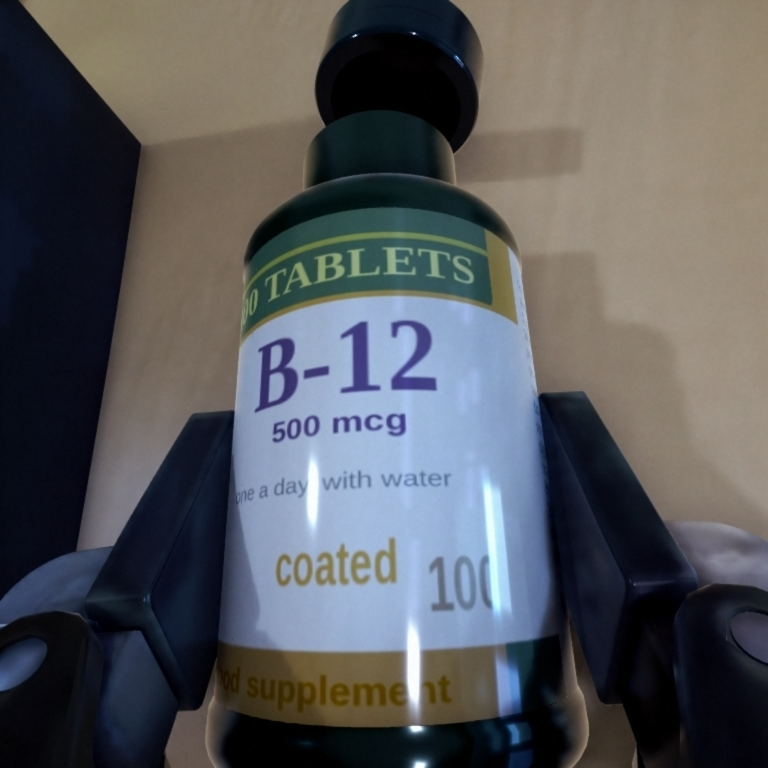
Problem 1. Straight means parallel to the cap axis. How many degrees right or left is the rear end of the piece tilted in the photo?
10° right.
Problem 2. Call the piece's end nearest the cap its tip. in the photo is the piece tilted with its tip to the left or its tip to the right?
left
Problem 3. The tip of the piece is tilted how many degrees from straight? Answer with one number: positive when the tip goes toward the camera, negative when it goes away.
-2°
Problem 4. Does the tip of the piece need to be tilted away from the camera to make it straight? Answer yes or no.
no
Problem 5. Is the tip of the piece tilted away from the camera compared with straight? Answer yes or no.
yes
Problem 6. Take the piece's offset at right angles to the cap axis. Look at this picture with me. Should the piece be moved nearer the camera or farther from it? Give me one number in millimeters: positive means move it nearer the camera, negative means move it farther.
-8.7 mm
